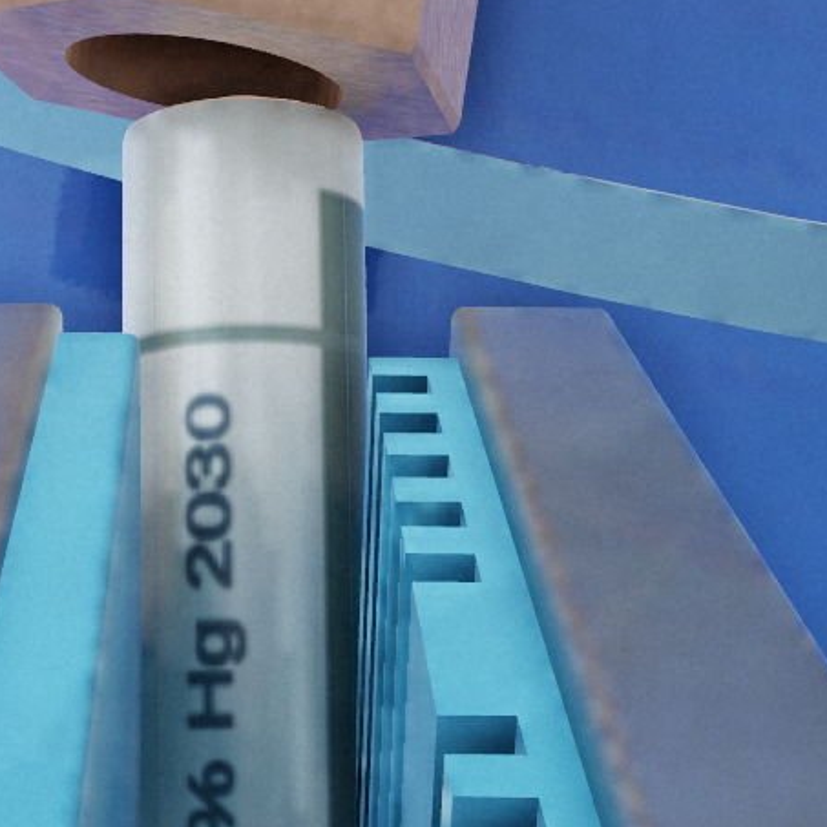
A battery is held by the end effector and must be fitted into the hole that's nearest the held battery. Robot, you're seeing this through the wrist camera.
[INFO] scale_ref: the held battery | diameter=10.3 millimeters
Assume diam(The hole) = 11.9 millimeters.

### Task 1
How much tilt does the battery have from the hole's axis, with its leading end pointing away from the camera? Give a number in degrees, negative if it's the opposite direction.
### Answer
4.4
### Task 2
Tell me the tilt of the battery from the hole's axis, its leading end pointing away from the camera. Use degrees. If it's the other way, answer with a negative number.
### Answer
4.4
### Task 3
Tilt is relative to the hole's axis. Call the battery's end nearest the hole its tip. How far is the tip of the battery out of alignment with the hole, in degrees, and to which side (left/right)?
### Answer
9.0 degrees, left
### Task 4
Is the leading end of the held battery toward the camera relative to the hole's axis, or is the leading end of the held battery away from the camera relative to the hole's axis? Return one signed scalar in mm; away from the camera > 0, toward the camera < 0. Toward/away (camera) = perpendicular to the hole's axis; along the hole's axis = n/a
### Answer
1.8
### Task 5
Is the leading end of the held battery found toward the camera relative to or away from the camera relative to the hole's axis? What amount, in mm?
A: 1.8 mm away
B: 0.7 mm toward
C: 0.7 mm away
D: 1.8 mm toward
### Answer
A
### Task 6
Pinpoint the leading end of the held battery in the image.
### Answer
(242, 107)
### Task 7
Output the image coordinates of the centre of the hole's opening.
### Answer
(204, 78)
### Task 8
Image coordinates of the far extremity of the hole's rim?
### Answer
(200, 113)
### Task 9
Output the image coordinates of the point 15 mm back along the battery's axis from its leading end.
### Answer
(245, 451)
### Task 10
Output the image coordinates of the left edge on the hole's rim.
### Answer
(64, 56)
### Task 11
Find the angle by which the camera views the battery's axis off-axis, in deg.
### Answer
71.7
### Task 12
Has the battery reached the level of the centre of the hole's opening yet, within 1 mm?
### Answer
Yes
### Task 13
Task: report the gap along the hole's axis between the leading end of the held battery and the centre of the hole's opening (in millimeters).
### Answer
0.5
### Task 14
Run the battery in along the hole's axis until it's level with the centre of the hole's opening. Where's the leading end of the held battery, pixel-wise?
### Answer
(243, 95)
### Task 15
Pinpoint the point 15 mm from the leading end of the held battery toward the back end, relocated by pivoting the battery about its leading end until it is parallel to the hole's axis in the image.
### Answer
(188, 450)
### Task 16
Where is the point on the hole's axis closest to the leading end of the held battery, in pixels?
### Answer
(202, 90)
